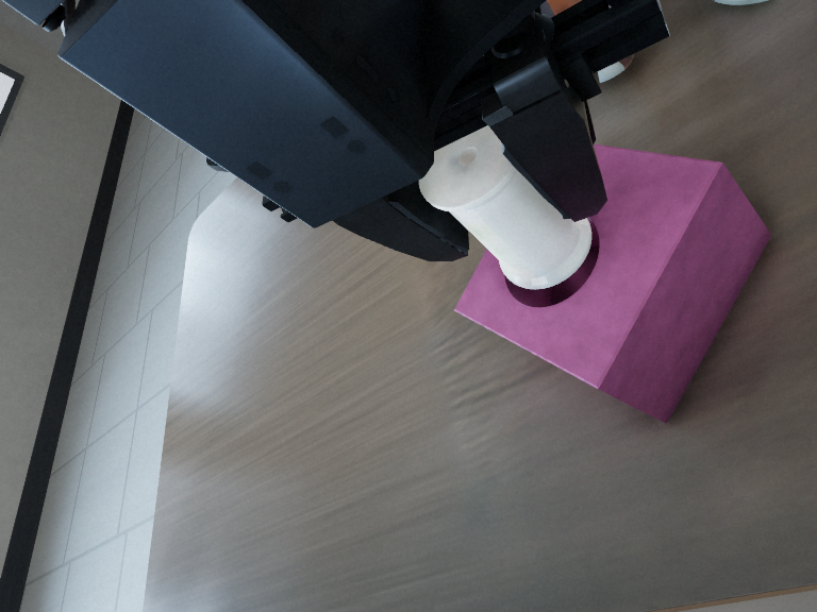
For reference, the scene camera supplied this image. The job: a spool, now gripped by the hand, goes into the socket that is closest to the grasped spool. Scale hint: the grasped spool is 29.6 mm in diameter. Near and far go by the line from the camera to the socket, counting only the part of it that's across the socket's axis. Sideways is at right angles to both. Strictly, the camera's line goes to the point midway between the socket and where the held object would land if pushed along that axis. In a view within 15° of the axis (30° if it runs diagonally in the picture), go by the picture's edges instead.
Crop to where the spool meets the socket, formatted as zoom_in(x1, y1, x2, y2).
zoom_in(340, 60, 660, 380)
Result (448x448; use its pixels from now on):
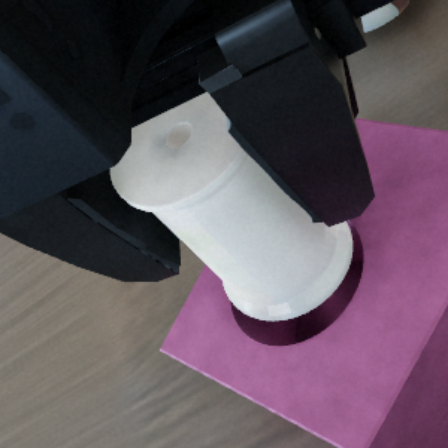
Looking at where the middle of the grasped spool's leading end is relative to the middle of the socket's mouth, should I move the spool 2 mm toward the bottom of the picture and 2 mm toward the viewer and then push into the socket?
Not yet. Swing the spool's rear end 7° toward the bottom of the picture and 4° away from the viewer, pivoting on its leading end. Then make that move, and push it straight in.
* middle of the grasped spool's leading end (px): (286,260)
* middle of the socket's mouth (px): (292,275)
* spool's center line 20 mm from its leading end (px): (246,214)
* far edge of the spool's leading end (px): (245,229)
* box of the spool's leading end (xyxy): [225, 201, 353, 321]
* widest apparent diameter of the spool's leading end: 139 px
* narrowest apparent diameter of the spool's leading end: 107 px
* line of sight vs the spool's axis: 38°
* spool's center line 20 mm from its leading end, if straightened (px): (233,221)
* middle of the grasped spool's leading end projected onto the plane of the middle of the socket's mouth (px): (292,264)
